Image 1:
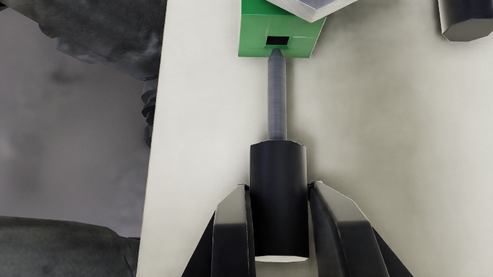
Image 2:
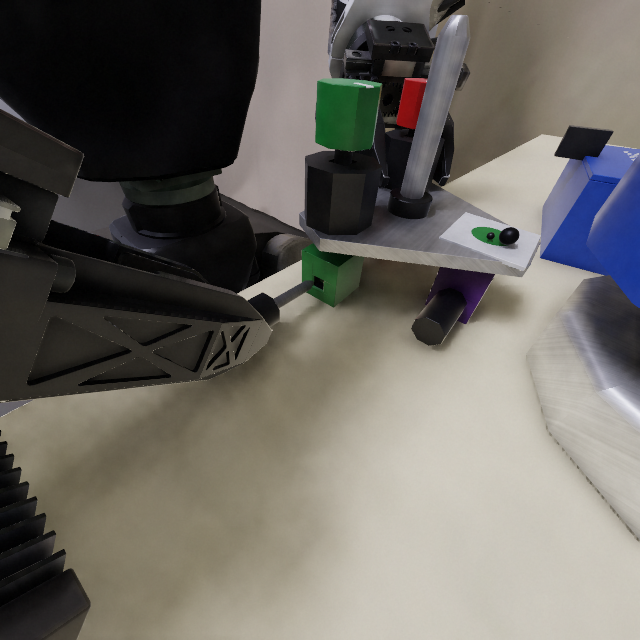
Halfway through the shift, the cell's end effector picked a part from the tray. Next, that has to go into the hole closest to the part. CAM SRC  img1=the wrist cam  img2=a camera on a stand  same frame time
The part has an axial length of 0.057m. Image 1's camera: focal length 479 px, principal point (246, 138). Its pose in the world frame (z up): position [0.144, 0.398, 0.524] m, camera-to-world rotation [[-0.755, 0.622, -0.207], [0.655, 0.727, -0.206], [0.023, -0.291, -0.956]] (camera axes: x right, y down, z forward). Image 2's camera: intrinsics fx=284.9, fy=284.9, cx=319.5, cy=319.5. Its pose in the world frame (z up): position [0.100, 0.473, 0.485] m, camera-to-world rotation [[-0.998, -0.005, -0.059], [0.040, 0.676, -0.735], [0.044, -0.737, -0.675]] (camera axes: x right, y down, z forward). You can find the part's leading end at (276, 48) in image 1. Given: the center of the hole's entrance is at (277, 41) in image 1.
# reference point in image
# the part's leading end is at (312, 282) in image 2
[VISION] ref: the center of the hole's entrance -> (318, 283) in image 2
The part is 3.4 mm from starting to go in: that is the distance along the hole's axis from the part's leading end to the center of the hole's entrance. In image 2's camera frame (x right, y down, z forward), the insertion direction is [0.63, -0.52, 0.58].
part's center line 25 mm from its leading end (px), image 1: (277, 133)
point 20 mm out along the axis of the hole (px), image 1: (278, 108)
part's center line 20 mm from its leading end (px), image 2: (284, 299)
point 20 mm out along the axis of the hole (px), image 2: (290, 302)
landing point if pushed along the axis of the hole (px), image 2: (317, 279)
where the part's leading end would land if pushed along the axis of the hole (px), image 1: (276, 37)
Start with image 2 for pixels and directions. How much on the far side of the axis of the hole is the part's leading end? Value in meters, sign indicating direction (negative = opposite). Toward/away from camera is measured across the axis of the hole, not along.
-0.0015
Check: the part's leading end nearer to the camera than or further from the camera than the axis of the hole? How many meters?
0.0015 m nearer
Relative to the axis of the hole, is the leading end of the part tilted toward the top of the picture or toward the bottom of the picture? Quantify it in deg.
3° down
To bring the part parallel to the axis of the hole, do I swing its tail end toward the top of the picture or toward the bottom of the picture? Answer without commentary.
down
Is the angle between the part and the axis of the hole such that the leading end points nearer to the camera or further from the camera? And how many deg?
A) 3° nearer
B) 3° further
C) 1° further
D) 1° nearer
B
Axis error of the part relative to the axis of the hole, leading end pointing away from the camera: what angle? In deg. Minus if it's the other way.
3
